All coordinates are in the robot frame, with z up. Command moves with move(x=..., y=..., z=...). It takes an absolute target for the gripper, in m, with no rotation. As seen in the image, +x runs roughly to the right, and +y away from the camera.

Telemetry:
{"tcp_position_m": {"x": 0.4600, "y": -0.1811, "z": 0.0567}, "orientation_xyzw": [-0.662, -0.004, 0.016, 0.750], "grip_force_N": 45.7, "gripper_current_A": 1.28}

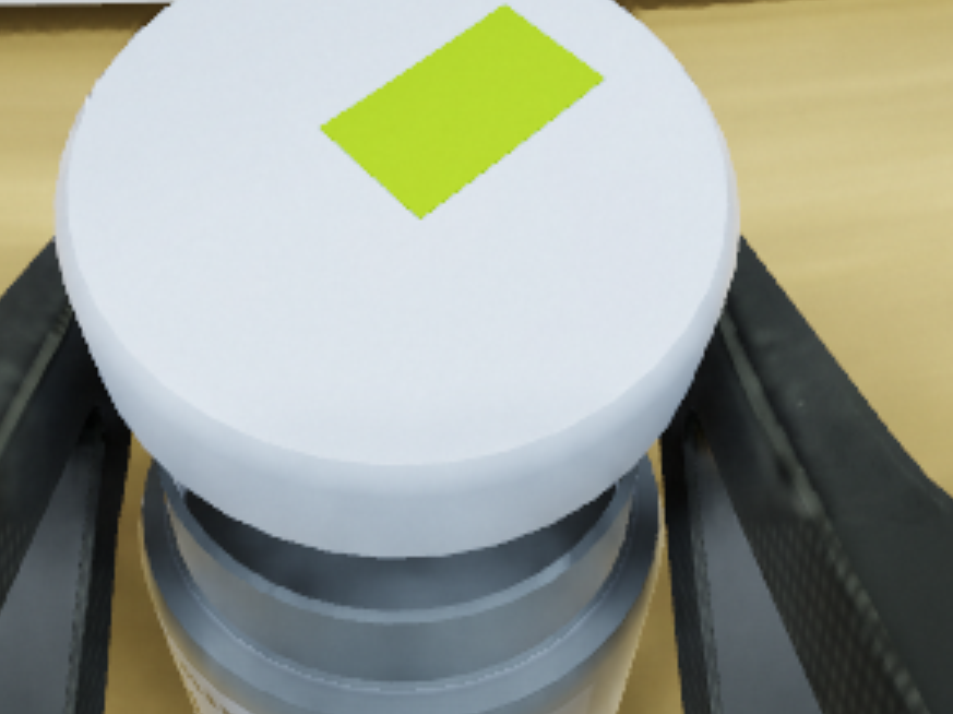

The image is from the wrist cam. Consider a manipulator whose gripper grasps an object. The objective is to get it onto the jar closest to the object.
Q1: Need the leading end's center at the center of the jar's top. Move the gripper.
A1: move(x=0.4598, y=-0.1818, z=0.0397)
